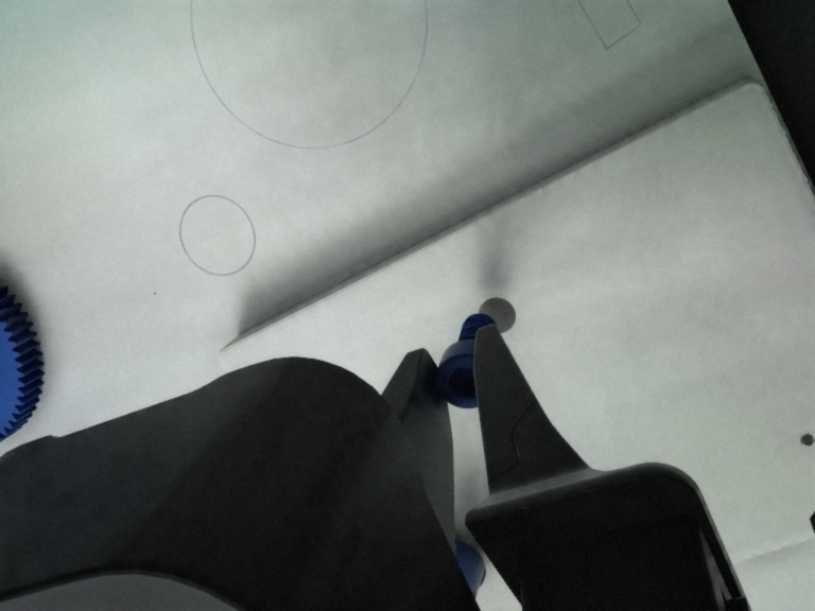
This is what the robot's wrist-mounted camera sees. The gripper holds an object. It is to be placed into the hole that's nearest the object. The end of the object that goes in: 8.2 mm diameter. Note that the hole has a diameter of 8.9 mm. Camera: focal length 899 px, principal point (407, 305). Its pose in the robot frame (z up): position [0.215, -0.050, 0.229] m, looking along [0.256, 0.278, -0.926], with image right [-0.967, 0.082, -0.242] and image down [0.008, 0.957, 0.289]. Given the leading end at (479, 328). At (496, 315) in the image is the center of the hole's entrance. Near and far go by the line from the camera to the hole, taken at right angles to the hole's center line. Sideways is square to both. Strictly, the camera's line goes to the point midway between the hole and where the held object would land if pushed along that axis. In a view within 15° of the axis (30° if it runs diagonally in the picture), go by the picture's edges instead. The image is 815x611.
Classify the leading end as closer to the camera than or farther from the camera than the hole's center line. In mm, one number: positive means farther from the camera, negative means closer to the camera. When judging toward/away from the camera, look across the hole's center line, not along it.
1.9
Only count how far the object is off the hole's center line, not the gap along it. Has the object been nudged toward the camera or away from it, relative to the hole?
Away from it
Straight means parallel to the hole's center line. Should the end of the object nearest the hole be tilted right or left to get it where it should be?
right
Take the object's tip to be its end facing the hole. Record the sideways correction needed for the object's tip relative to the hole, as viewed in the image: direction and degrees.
Right, 5°
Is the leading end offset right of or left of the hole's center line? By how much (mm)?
2.2 mm left
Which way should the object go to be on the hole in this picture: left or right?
right
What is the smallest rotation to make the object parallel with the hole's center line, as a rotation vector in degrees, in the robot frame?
[5, 3, 0]
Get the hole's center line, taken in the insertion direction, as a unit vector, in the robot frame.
[0.00, 0.00, -1.00]
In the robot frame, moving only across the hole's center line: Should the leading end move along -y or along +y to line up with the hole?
-y
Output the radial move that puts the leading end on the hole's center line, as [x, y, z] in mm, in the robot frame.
[-2.8, -0.6, 0.0]
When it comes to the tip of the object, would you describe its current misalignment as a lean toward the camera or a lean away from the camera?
Toward
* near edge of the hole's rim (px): (505, 299)
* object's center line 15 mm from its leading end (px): (472, 354)
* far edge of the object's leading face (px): (472, 342)
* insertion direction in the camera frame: [0.24, -0.29, 0.93]
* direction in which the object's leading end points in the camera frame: [0.18, -0.36, 0.91]
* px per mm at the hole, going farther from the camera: 3.9
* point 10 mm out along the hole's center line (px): (490, 328)
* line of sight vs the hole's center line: 20°
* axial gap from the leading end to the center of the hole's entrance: 8.3 mm
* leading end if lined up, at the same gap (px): (491, 326)
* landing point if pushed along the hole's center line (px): (485, 317)
